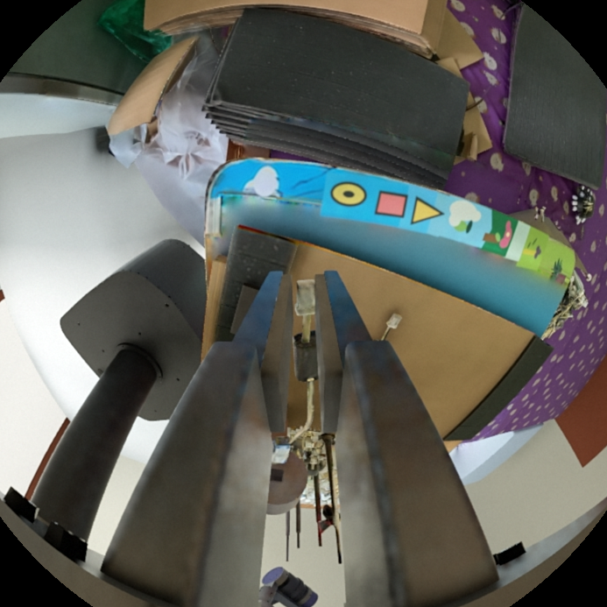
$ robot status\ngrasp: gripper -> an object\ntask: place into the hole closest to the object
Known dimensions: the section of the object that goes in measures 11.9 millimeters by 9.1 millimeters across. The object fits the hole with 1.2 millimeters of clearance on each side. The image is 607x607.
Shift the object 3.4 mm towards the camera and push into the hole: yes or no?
No. Turn the object 16° clockwise, as seen from its rear end. Then make that move, and push it straight in.
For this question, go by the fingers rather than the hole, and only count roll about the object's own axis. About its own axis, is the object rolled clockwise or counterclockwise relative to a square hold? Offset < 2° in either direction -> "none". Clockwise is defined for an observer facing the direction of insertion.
counterclockwise
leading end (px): [277, 458]
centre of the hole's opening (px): [274, 474]
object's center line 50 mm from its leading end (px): [284, 424]
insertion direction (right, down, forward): [-0.14, 0.86, 0.49]
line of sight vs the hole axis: 21°
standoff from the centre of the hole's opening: 27.1 mm
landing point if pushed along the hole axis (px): [275, 471]
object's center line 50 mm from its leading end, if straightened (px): [283, 424]
